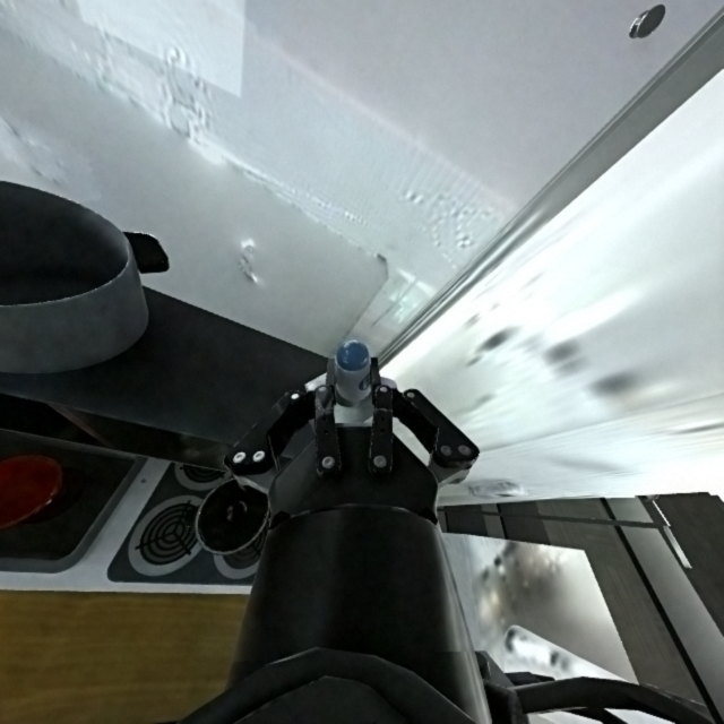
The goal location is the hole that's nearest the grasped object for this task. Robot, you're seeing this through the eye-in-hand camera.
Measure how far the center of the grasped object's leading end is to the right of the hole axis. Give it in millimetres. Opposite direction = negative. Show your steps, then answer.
Leading end at (354, 386), hole at (349, 392)
Gap along the axis ≈ 6.3 mm
Pushed straight in, it lands at (354, 390)
Its miss has a component of 4.9 px to the right
Scale that way ≈ 0.98 px/mm
Offset = 4.9 / 0.98 = 5.0 mm
Answer: 5.0
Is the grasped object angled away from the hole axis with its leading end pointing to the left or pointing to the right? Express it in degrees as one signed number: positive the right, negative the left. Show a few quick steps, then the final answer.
Leading end at (354, 386)
50 mm back along its center line: (352, 354)
If it were straight, that would be at (353, 349)
The difference has a component of 1.0 px to the left
At about 1.21 px/mm, that's 1.0 / 1.21 = 0.8 mm
Its rear end leans asin(0.8 / 50) = 1° that way, so its leading end points to the right
Answer: 1
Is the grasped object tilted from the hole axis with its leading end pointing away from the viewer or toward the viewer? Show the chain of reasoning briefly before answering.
If it were straight, the grasped object would be seen about 38° from end-on
It's seen about 32° from end-on
Its rear end leans 38 - 32 = 6° toward the viewer, so its leading end points away from the viewer
Answer: away
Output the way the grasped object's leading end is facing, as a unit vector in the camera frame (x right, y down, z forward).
[0.00, 0.62, 0.79]
